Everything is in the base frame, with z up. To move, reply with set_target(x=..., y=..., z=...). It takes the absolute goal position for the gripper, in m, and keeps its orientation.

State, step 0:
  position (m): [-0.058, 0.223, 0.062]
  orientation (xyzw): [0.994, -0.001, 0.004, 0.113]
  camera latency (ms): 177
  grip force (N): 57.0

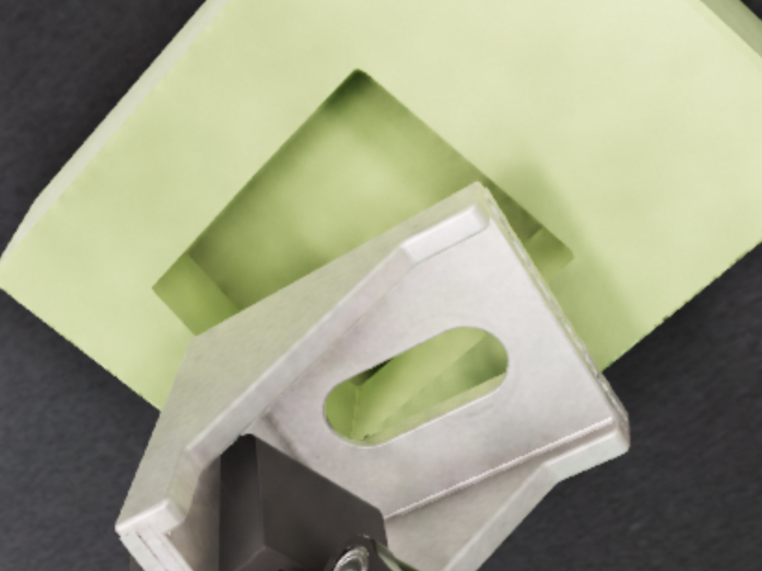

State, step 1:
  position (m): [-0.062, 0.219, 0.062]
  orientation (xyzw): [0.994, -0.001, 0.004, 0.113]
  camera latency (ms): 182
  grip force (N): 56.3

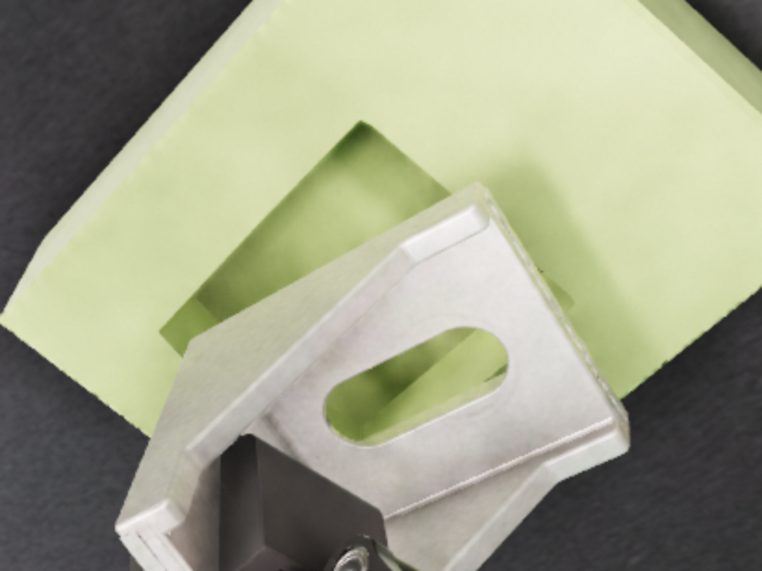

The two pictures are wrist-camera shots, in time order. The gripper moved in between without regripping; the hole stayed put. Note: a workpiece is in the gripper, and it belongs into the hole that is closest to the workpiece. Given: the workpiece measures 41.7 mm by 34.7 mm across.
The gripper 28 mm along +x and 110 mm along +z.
set_target(x=-0.034, y=0.219, z=0.172)
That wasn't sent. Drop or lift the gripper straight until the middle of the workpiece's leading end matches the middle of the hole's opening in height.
set_target(x=-0.062, y=0.219, z=0.046)
